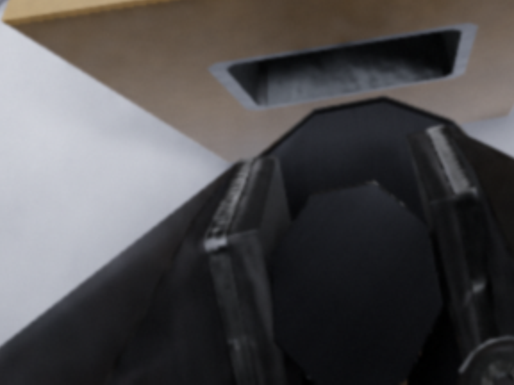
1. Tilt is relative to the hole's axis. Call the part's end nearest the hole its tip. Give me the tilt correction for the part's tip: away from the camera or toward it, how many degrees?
Away from the camera, 4°
